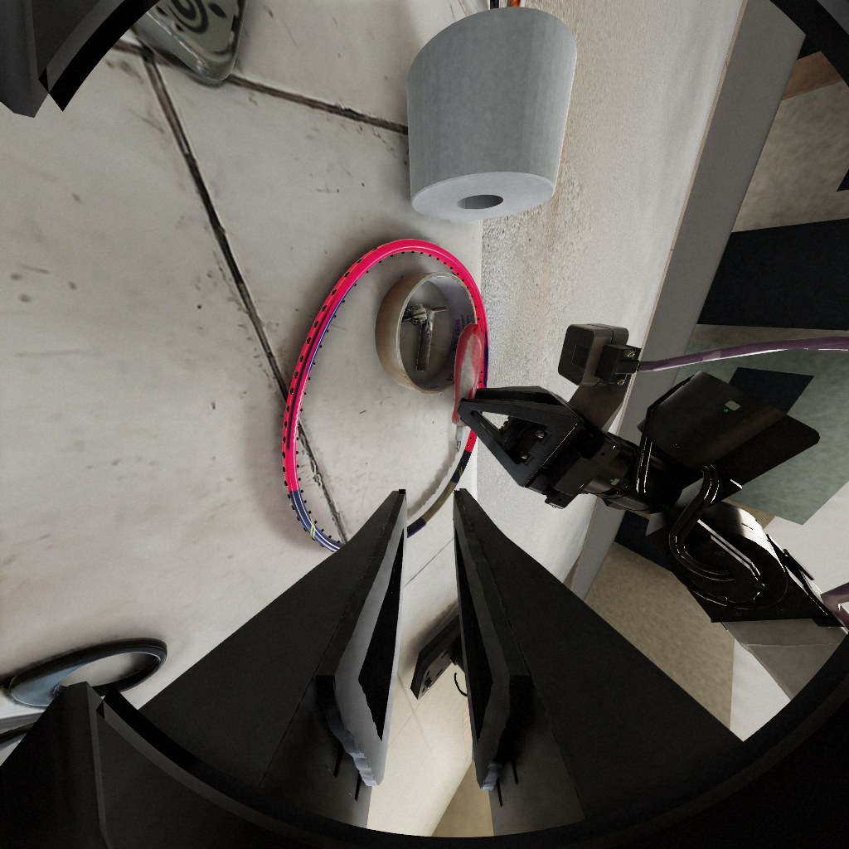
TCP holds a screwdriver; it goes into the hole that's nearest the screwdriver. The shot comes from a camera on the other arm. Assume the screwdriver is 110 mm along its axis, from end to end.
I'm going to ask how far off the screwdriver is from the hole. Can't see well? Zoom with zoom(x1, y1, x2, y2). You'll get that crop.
zoom(340, 140, 640, 440)
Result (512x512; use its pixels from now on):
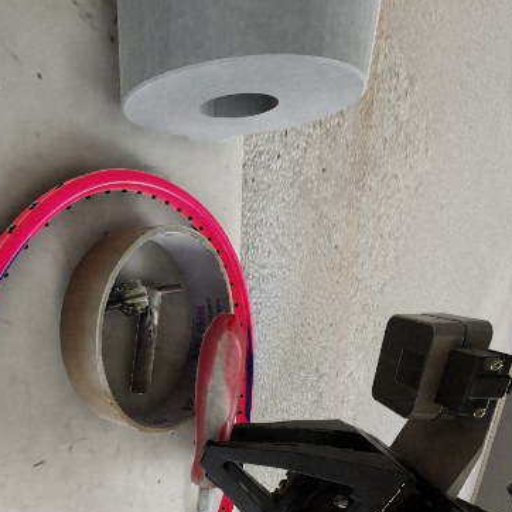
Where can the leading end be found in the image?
(227, 312)
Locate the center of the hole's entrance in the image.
(238, 106)
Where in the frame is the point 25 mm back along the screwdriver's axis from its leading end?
(220, 373)
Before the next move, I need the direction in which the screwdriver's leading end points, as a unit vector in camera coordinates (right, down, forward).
[0.03, -0.89, -0.46]
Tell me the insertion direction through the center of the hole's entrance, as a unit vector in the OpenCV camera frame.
[-0.03, -0.89, -0.46]
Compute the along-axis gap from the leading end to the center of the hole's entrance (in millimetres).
64.3
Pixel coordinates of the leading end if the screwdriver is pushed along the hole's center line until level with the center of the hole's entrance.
(238, 115)
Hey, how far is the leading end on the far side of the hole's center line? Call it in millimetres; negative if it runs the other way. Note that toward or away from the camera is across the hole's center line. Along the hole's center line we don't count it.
9.4
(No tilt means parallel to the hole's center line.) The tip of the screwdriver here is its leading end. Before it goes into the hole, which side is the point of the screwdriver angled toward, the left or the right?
It's angled toward the right.
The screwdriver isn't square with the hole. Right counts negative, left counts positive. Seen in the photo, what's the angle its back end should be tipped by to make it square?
-3°
